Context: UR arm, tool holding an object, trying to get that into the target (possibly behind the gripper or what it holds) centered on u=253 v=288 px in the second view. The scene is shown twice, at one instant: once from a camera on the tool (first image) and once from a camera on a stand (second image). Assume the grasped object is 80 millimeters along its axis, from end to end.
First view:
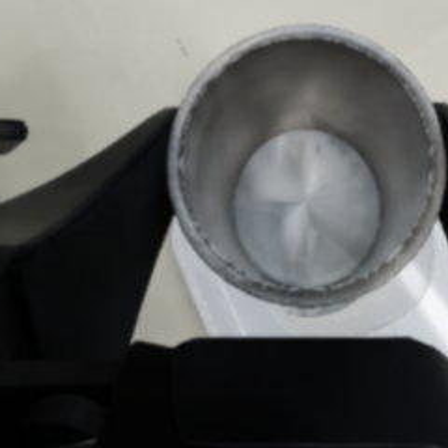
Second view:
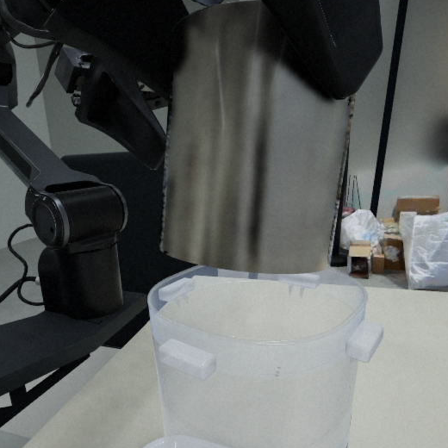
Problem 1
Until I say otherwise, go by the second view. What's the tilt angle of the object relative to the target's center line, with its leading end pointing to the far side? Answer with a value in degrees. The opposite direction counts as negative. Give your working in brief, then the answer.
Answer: If it were straight, the object would be seen about 74° from end-on
It's seen about 80° from end-on
Its rear end leans 80 - 74 = 6° to the far side, so its leading end points to the near side
Final answer: -6
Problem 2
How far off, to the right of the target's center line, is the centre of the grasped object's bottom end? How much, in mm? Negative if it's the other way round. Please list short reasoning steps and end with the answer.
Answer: Leading end at x=241, y=252, target at x=253, y=288
Gap along the axis ≈ 10.9 mm
Pushed straight in, it lands at x=242, y=276
Its miss has a component of 11.1 px left
Scale that way ≈ 2.49 px/mm
Offset = 11.1 / 2.49 = 4.5 mm
Final answer: -4.5
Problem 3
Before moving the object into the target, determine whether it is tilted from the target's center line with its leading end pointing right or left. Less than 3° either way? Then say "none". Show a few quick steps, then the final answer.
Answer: Leading end at x=241, y=252
50 mm back along its center line: x=255, y=127
If it were straight, that would be at x=239, y=125
The difference has a component of 15.8 px right
At about 2.63 px/mm, that's 15.8 / 2.63 = 6.0 mm
Its rear end leans asin(6.0 / 50) = 7° that way, so its leading end points left
Final answer: Left
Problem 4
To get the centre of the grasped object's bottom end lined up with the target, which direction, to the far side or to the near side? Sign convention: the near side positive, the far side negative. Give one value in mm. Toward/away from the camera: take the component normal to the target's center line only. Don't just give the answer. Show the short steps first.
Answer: Leading end at x=241, y=252, target at x=253, y=288
Gap along the axis ≈ 10.9 mm
Pushed straight in, it lands at x=242, y=276
Its miss has a component of 11.3 px to the far side
Scale that way ≈ 0.87 px/mm
Offset = 11.3 / 0.87 = 13.0 mm
Final answer: 13.0
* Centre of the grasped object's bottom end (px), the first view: x=306, y=209
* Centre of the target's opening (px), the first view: x=337, y=224
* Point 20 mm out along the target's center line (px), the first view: x=340, y=223
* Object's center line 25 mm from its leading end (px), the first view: x=306, y=192
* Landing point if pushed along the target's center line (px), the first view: x=306, y=210
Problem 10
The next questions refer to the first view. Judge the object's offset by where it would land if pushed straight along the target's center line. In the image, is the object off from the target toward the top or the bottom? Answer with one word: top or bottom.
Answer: top
